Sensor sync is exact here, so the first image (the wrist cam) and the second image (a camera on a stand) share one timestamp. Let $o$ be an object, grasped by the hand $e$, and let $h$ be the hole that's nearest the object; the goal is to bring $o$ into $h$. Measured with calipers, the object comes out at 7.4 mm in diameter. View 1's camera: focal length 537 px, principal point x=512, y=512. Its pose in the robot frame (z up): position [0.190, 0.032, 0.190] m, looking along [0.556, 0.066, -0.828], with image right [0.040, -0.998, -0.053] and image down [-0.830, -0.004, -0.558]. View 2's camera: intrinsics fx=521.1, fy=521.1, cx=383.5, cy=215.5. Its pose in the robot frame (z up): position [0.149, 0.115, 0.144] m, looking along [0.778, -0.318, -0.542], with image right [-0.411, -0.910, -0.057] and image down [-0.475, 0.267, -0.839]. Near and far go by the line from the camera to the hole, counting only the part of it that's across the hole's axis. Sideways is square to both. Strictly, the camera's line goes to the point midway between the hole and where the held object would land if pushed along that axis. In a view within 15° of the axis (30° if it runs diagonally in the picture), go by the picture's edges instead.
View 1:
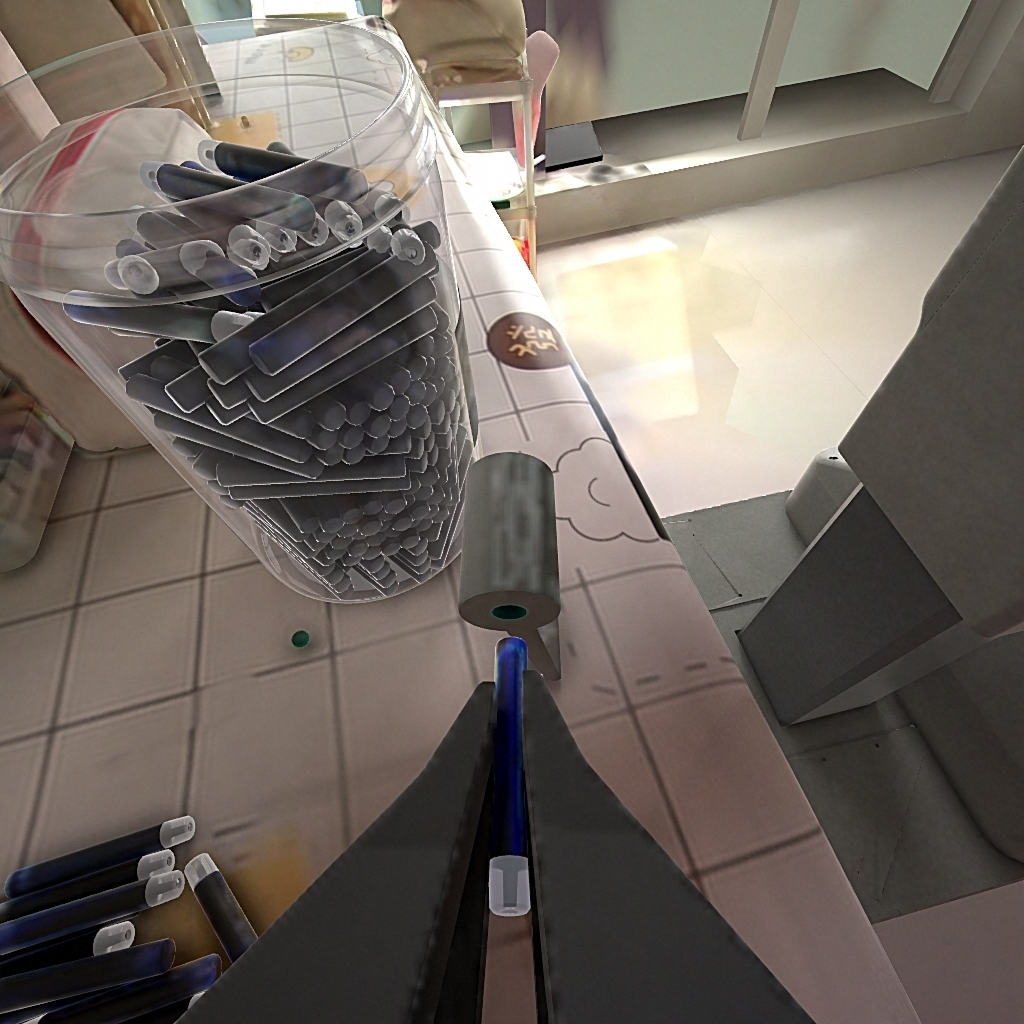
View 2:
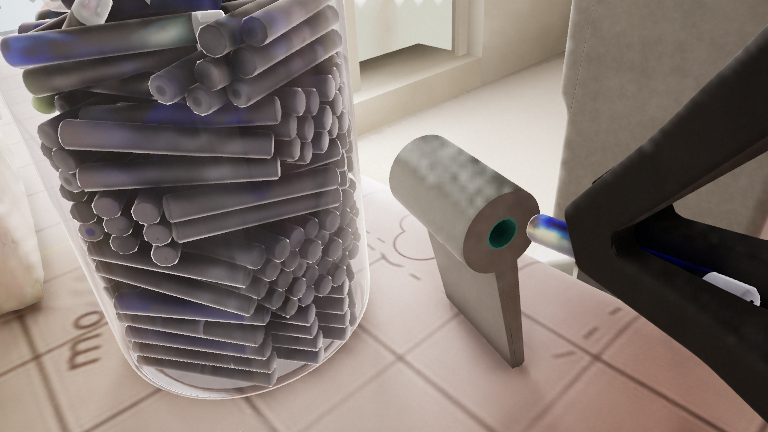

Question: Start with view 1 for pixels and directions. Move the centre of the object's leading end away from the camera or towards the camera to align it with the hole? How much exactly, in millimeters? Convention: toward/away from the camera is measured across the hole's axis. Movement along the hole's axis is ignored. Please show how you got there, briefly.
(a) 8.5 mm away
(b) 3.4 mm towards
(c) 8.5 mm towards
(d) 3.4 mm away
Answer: View 1: leading end at x=511, y=644, hole at x=509, y=612
View 2: leading end at x=536, y=227, hole at x=502, y=233
Let g be the gap along the axis, d the offset away from view 1's camera, and s the offset to the right in view 1
s ≈ 0.5 mm
In view 1 it looks 7.3 mm out along the axis: 0.92 g + 0.4 d = 7.3
In view 2 it looks -6.5 mm across the axis (down is positive): 0.72 d - 0.69 s = -6.5
Solving: g = 11.7 mm, d = -8.5 mm
Final answer: a

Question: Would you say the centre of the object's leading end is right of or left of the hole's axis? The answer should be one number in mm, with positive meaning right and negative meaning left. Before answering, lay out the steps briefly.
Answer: Leading end at x=511, y=644, hole at x=509, y=612
Gap along the axis ≈ 11.7 mm
Pushed straight in, it lands at x=511, y=598
Its miss has a component of 1.9 px right
Scale that way ≈ 3.97 px/mm
Offset = 1.9 / 3.97 = 0.5 mm
Final answer: +0.5

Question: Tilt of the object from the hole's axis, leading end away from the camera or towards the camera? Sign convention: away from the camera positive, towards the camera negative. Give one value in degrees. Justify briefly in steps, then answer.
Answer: If it were straight, the object would be seen about 70° from end-on
It's seen about 56° from end-on
Its rear end leans 70 - 56 = 14° towards the camera, so its leading end points away from the camera
Final answer: +14

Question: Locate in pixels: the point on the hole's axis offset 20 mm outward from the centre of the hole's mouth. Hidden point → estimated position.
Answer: x=509, y=691

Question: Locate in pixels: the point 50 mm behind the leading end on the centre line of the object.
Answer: x=510, y=904

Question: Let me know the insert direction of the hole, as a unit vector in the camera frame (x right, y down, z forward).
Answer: [0.00, -0.83, 0.56]

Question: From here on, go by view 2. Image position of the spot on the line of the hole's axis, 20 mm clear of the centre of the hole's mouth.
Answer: x=553, y=273

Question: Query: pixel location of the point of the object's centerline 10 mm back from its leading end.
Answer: x=566, y=238

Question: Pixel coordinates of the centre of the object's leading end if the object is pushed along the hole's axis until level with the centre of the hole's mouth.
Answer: x=507, y=206

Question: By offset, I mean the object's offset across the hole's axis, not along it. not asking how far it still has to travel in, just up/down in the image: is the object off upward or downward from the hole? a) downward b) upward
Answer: b

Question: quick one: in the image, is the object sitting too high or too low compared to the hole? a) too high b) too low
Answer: a

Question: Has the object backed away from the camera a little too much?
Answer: No
